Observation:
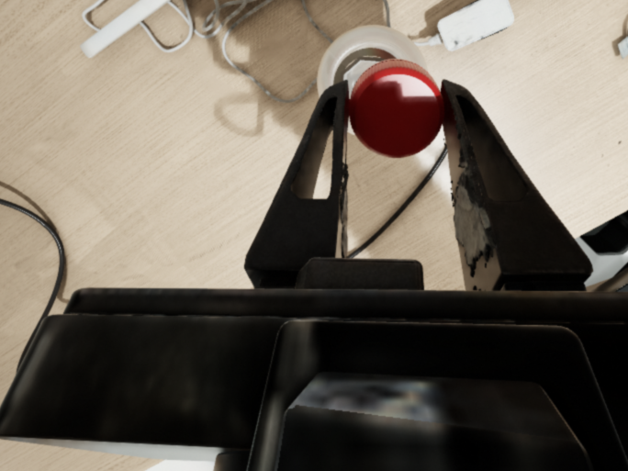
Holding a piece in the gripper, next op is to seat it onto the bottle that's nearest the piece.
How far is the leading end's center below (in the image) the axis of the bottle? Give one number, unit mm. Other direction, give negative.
4.4
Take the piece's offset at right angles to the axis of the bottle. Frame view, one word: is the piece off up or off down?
down
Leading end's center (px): (394, 102)
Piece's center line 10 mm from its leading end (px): (395, 110)
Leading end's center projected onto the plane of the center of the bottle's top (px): (392, 98)
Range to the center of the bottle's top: 14.6 cm
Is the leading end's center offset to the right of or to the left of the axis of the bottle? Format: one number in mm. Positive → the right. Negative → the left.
9.6
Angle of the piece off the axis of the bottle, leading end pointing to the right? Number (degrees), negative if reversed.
-1
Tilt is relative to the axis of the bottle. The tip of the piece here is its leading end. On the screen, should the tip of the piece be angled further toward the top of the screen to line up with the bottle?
No
